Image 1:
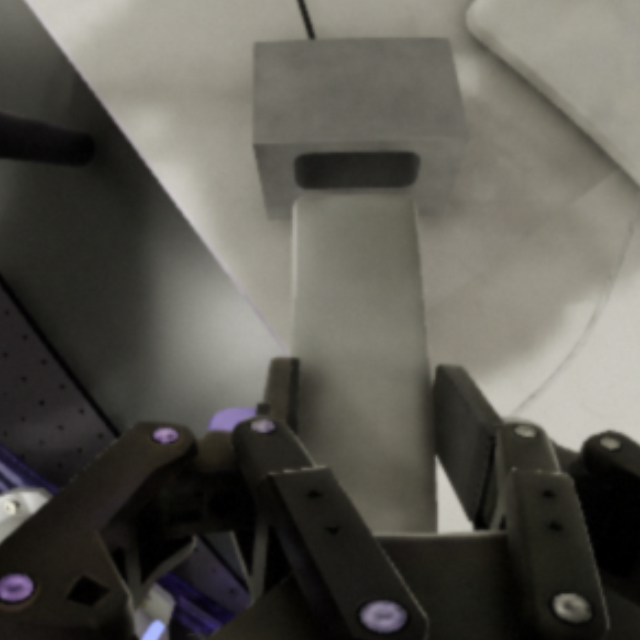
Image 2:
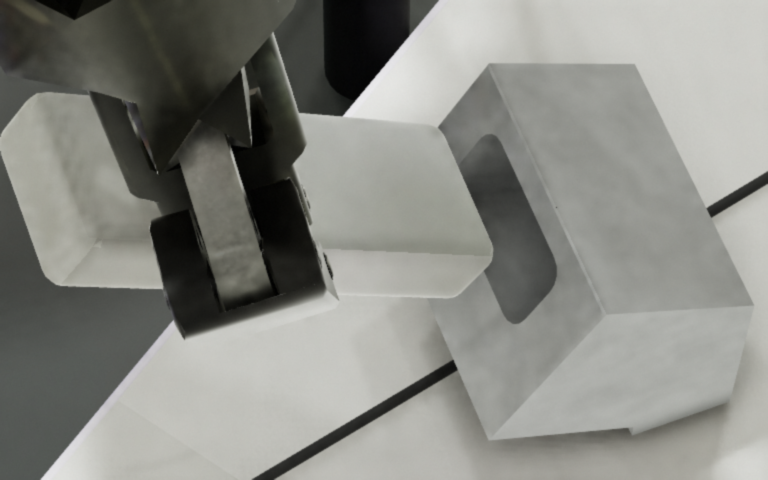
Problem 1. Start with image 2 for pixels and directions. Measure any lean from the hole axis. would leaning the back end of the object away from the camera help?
yes
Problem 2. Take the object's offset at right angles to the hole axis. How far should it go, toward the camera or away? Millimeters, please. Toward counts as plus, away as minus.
-2.6 mm
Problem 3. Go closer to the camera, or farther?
Farther.
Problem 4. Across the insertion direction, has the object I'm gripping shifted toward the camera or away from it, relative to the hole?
It has shifted toward the camera.
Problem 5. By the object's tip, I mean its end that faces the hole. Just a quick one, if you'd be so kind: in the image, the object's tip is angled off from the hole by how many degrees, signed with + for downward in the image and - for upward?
+4°
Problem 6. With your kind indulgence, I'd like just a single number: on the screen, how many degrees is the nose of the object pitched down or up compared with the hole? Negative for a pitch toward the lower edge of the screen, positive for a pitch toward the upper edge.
-4°
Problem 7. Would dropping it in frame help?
Yes
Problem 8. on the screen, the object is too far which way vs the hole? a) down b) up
b
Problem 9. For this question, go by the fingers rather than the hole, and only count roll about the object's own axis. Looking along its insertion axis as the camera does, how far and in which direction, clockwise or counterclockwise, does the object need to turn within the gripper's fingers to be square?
It needs to turn 7° clockwise in the fingers.
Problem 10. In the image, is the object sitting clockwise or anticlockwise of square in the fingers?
anticlockwise
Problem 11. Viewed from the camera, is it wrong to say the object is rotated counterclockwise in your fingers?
No
